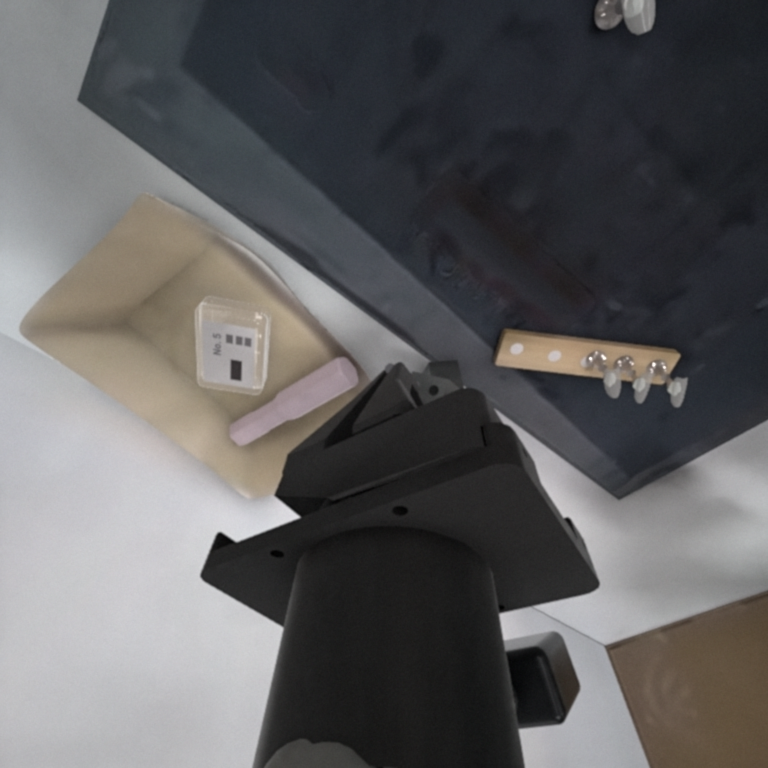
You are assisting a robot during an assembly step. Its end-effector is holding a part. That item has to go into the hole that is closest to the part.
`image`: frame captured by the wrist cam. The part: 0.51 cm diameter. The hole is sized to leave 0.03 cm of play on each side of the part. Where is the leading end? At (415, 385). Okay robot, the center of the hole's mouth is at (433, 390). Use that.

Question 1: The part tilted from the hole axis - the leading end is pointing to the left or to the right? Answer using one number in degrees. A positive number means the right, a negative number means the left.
5
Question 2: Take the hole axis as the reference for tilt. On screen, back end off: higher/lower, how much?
Higher, 4°
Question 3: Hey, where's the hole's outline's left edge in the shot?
(428, 391)
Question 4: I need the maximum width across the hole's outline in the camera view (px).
11
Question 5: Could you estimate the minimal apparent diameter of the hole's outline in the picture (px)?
10
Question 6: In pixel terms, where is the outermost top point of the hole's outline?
(433, 385)
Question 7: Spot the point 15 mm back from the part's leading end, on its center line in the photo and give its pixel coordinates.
(401, 376)
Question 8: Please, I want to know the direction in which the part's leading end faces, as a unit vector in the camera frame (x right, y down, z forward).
[0.51, 0.31, 0.80]
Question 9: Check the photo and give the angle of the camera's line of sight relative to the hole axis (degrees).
24
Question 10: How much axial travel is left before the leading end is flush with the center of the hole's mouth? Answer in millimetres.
10 mm
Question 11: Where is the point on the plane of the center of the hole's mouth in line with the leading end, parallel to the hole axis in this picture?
(422, 390)
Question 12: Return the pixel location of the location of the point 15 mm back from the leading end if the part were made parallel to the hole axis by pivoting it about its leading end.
(403, 378)
